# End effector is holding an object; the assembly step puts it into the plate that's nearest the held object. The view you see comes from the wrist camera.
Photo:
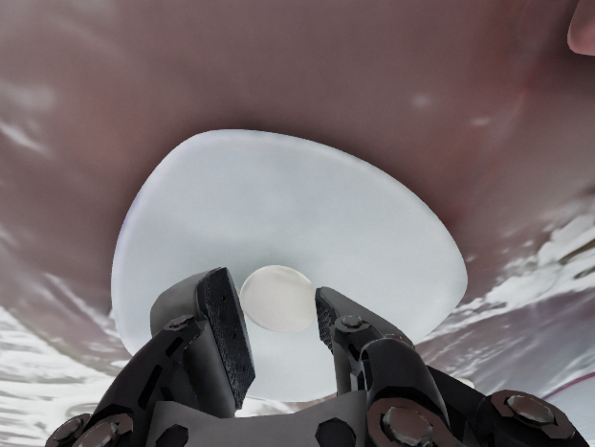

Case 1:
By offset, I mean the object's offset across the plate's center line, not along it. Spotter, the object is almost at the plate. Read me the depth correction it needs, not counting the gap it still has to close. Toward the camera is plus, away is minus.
-28 mm
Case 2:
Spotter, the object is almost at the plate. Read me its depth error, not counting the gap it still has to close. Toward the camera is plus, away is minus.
+28 mm
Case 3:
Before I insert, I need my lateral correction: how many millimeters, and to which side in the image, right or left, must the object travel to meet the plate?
4 mm, left
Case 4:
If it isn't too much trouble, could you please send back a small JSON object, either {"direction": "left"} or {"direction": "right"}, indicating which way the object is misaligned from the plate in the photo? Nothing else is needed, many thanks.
{"direction": "right"}
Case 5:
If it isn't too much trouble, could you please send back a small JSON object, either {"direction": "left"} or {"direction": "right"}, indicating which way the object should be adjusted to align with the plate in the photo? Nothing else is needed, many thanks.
{"direction": "left"}
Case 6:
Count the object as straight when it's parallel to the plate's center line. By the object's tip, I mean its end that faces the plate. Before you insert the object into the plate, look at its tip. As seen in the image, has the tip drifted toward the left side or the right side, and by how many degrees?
The right side, 5 degrees
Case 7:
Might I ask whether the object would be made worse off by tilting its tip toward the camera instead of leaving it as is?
No
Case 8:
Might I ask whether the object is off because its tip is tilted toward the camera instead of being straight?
No
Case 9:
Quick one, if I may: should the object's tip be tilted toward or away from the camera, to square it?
Toward
